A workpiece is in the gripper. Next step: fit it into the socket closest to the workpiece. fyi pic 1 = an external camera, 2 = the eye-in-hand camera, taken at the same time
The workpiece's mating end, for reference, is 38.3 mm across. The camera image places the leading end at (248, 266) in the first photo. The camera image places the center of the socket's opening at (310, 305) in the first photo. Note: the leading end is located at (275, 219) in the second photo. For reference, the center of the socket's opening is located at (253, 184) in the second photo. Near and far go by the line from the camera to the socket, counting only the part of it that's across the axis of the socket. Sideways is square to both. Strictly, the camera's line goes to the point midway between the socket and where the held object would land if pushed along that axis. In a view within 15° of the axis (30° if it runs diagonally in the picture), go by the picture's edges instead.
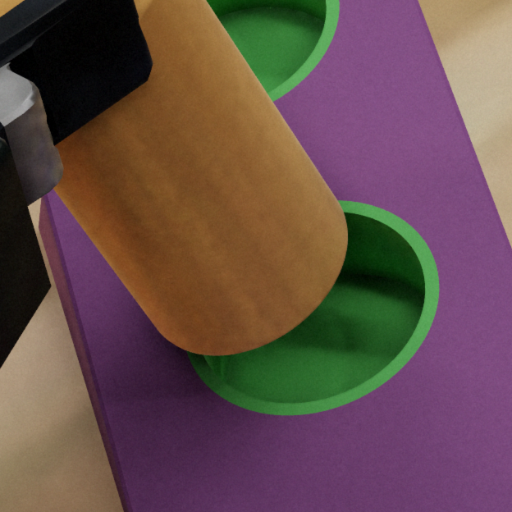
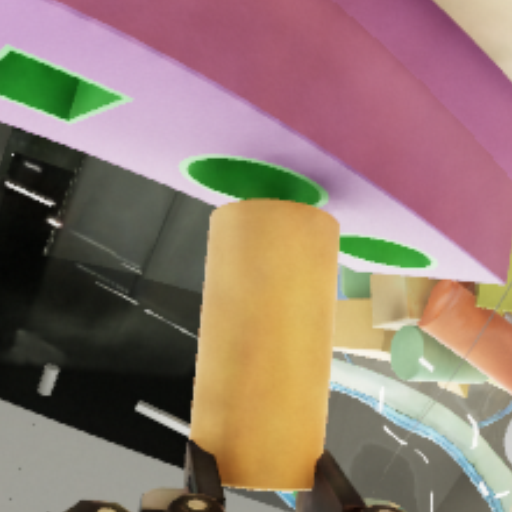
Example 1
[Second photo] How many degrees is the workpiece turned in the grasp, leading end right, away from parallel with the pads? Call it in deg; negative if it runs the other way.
1
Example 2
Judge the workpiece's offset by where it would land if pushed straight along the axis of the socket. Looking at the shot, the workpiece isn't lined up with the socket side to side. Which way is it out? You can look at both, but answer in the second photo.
Right
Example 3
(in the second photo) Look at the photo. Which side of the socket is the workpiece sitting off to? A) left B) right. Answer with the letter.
B
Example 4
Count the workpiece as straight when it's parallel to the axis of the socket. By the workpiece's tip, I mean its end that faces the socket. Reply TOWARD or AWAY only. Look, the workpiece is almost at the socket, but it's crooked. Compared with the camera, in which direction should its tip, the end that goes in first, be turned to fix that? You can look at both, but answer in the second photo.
TOWARD
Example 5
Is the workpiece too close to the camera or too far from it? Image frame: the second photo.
Too close
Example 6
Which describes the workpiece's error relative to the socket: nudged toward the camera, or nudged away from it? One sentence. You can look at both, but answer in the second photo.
It's nudged toward the camera.
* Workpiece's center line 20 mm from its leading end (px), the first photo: (199, 196)
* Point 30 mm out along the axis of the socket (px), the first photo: (264, 198)
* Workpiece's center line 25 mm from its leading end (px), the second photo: (269, 303)
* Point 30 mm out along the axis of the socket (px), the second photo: (232, 280)
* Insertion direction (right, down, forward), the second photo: [0.22, -0.97, -0.05]
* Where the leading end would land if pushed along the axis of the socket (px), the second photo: (281, 188)
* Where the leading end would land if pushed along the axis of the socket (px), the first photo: (264, 300)
